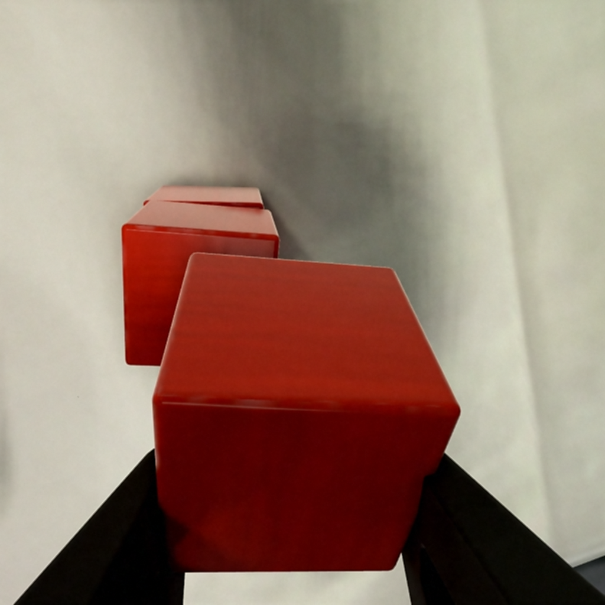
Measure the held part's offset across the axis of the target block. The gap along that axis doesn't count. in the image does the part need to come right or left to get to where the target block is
left
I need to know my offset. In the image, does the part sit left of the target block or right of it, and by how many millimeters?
Right of it, 15.8 mm
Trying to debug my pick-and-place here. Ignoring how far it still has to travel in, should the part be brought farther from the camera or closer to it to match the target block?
Farther
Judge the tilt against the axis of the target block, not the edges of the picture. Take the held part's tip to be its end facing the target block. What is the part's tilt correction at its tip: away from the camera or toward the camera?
The tip needs 12° away from the camera.
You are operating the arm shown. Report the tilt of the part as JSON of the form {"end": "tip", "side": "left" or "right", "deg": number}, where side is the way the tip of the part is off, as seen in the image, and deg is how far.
{"end": "tip", "side": "right", "deg": 2}
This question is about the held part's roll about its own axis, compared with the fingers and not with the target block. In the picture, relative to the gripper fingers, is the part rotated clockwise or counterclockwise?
It's rotated clockwise.
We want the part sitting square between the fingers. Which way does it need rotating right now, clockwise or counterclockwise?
It needs rotating counterclockwise, by 9°.
